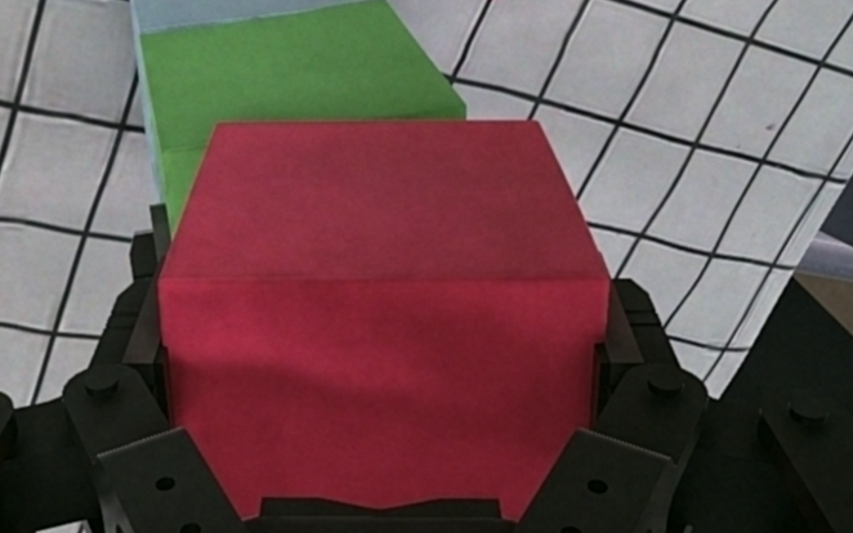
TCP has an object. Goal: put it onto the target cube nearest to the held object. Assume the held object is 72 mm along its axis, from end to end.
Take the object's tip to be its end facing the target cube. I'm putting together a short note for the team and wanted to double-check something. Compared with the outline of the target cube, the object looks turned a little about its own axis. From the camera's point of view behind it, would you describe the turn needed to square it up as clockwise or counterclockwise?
Counterclockwise

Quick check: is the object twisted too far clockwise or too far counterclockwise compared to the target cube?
clockwise

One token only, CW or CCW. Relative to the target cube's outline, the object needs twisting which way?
CCW

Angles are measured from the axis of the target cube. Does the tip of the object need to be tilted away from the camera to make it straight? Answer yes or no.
no

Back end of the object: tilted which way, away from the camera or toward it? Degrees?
Toward the camera, 14°

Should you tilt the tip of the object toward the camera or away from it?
toward

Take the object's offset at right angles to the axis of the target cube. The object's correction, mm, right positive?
-10.1 mm

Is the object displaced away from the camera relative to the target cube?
No

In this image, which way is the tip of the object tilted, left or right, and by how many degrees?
Right, 12 degrees

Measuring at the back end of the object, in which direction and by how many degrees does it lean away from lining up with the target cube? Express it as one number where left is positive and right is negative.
+12°

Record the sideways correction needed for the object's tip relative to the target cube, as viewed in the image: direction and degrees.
Left, 12°
